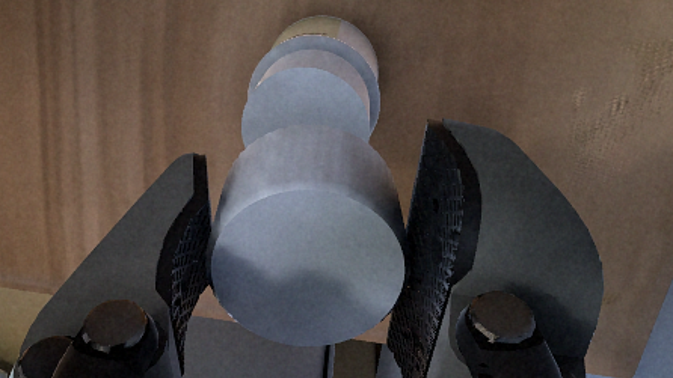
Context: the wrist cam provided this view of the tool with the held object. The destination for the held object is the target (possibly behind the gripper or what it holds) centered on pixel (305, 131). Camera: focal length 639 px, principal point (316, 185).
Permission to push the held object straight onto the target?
Not yet. Tilt the held object's tail end 5° to the left and 5° toward the viewer, pivoting on its leading end. Shift the held object 5.0 mm to the left and 5.4 mm toward the viewer. Then push it straight on.
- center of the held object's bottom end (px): (309, 204)
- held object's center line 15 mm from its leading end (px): (308, 245)
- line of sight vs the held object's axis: 31°
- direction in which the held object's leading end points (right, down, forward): [0.01, -0.48, 0.88]
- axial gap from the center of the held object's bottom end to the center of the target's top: 29.7 mm
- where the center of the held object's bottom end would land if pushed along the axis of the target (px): (319, 155)
